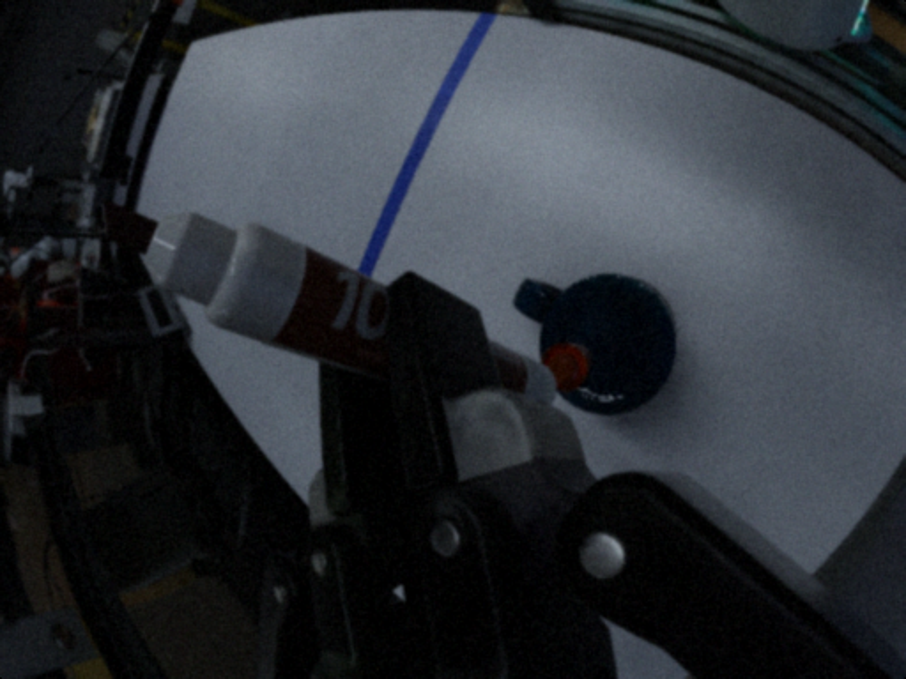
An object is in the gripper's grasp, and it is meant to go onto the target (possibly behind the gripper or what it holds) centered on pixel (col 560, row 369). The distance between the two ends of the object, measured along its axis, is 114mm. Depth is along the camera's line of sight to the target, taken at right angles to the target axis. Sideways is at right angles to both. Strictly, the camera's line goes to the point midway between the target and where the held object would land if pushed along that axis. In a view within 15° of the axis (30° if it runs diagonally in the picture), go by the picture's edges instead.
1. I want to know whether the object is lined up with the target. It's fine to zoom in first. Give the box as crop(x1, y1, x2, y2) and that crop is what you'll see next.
crop(420, 310, 600, 490)
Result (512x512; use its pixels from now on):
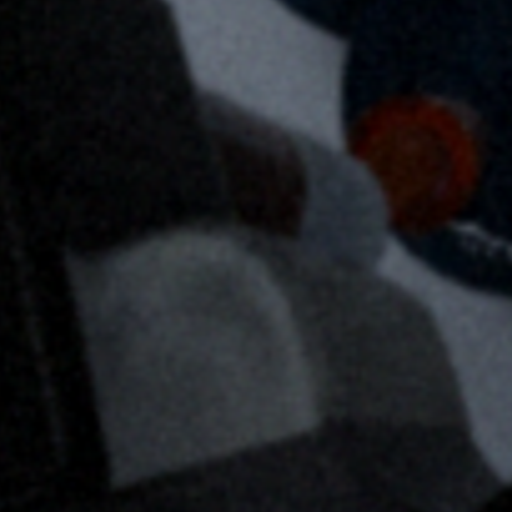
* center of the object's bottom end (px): (315, 232)
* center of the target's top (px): (399, 171)
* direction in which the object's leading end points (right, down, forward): [0.64, 0.29, 0.71]
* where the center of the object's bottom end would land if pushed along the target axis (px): (382, 192)
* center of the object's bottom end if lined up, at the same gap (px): (335, 208)

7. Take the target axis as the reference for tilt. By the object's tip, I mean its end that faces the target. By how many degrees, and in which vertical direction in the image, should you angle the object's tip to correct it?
24° up

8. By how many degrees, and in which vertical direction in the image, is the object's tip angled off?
24° down

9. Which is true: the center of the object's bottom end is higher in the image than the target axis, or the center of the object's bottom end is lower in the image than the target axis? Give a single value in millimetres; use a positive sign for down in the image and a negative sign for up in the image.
1.2

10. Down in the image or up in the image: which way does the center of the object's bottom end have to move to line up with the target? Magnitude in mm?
1.2 mm up

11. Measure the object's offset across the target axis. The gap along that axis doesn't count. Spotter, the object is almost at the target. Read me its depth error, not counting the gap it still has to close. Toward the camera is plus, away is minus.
-3.4 mm
